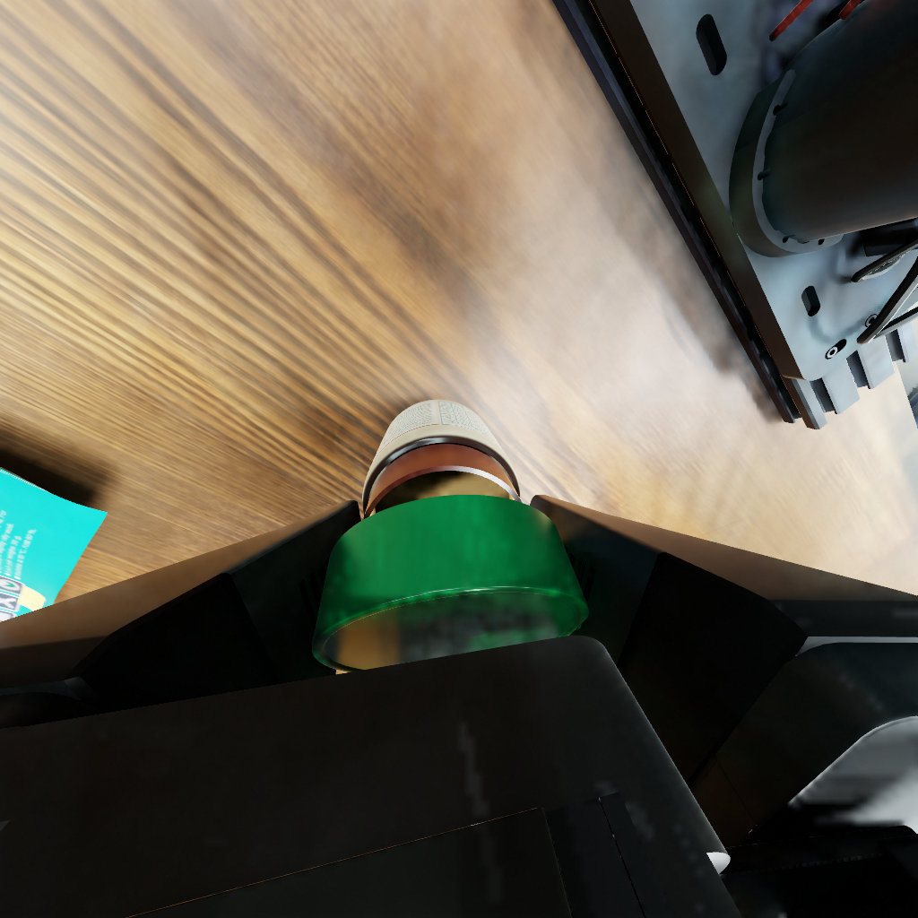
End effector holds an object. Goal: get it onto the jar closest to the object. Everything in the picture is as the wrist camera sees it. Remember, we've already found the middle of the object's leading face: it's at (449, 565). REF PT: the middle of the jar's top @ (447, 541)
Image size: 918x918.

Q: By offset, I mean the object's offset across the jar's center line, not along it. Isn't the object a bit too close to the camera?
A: Yes
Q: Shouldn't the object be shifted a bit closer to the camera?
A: No
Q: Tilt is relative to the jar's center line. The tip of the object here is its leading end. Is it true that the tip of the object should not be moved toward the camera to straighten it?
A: Yes
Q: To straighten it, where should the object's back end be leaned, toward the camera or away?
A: It should be leaned toward the camera.
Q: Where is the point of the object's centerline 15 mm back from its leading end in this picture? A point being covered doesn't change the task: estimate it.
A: (454, 620)
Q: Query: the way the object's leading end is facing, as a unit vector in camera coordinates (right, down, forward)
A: [-0.12, -0.68, 0.72]
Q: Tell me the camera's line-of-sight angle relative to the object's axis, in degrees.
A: 64
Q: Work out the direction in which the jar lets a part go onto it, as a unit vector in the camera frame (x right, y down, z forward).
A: [-0.11, -0.42, 0.90]
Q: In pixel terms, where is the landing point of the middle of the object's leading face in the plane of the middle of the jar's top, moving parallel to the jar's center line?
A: (446, 535)
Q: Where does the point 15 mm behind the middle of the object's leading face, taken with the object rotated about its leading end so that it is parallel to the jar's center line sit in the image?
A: (453, 610)
